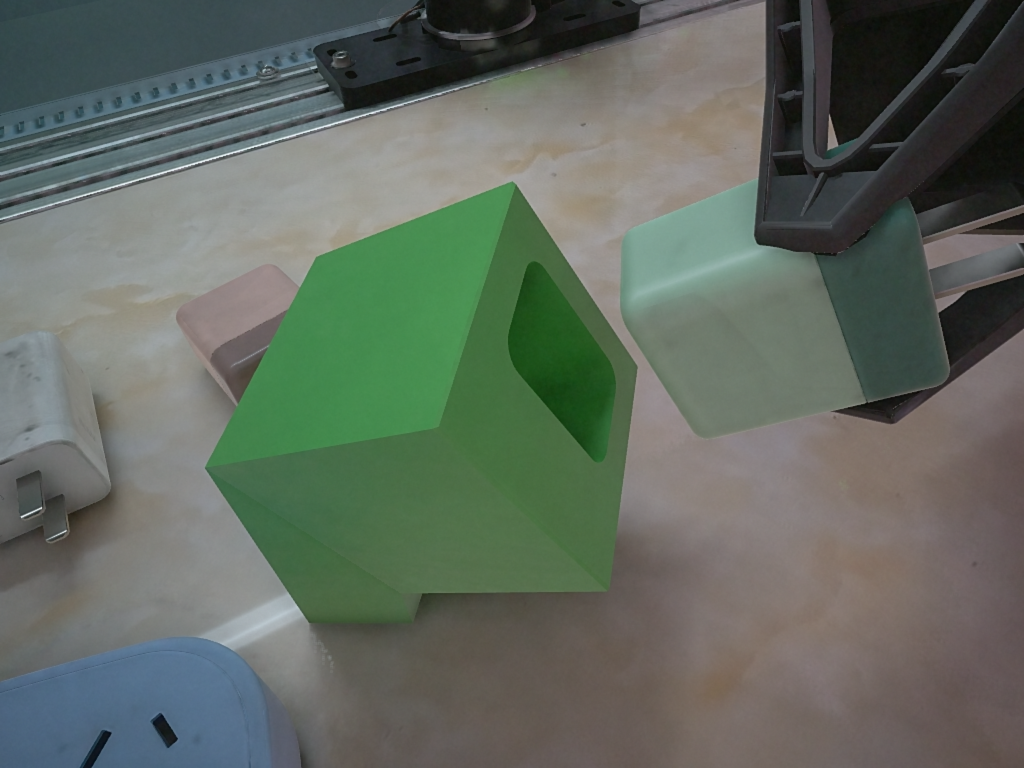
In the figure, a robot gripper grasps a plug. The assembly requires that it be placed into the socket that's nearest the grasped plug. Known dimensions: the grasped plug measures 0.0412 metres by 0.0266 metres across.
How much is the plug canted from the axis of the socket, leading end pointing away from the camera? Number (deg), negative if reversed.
-5

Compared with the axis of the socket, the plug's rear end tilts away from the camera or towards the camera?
away

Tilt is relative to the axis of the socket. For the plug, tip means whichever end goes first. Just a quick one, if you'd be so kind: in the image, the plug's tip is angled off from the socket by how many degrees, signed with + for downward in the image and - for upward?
+5°

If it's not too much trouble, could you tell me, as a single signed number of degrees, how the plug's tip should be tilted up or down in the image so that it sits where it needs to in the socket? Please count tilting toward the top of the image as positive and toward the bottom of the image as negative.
+5°

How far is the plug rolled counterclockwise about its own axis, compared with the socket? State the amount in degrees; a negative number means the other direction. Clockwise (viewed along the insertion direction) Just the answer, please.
-2

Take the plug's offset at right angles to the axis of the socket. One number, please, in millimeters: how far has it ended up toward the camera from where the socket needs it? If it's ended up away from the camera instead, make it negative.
-1.2 mm

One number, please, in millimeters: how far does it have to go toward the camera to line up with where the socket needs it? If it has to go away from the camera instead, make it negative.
+1.2 mm
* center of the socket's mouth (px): [568, 365]
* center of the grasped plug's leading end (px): [659, 341]
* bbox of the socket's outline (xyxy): [502, 249, 618, 472]
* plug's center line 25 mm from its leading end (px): [790, 300]
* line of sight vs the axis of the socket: 63°
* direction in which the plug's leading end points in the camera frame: [-0.85, 0.27, 0.46]
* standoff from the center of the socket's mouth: 19.9 mm
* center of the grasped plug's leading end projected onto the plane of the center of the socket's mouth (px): [570, 359]
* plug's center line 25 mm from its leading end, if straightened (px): [792, 313]
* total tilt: 7°
